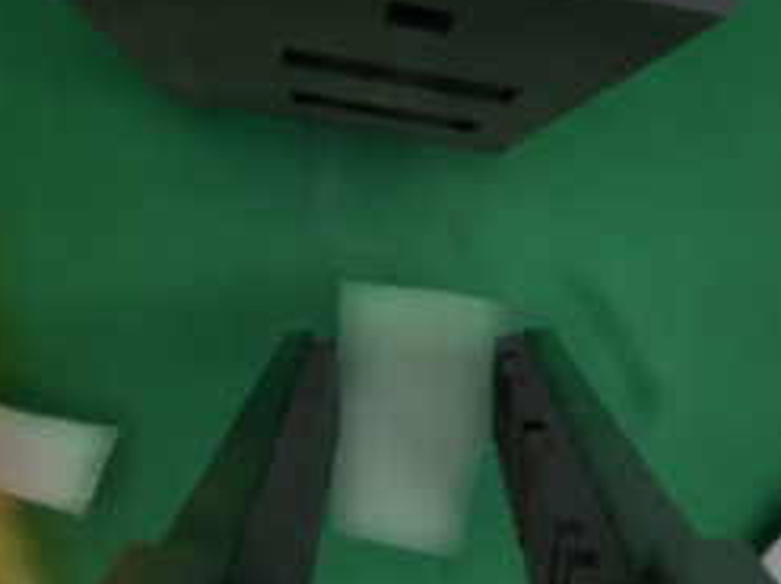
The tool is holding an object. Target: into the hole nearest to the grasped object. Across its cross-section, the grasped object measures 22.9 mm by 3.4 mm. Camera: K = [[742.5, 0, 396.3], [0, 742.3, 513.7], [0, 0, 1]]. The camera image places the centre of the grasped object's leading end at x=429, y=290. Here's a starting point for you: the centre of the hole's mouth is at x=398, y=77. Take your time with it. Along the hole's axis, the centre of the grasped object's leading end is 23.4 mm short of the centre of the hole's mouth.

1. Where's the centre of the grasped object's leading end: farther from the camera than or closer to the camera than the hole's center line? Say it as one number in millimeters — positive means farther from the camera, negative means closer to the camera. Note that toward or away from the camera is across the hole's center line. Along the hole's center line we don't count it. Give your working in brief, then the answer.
Leading end at x=429, y=290, hole at x=398, y=77
Gap along the axis ≈ 23.4 mm
Pushed straight in, it lands at x=459, y=85
Its miss has a component of 0.7 px closer to the camera
Scale that way ≈ 2.0 px/mm
Offset = 0.7 / 2.0 = 0.4 mm
Answer: -0.4

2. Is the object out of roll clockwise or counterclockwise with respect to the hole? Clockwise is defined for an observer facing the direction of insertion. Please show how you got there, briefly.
Across its leading end, its midline runs from x=341, y=277 to x=518, y=303
Matched to the hole, that would run from x=340, y=276 to x=516, y=303
So it's rolled about 11° counterclockwise
Answer: counterclockwise

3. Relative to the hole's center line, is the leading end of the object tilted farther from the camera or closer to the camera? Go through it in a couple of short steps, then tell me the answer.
If it were straight, the object would be seen about 92° from end-on
It's seen about 88° from end-on
Its rear end leans 92 - 88 = 4° closer to the camera, so its leading end points farther from the camera
Answer: farther

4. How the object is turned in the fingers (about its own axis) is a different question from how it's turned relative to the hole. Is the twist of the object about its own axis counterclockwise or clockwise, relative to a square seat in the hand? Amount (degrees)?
counterclockwise, 5°
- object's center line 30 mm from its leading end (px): x=396, y=514
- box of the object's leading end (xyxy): [339, 276, 519, 303]
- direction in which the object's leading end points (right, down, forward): [0.14, -0.96, -0.25]
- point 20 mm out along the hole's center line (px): x=377, y=254
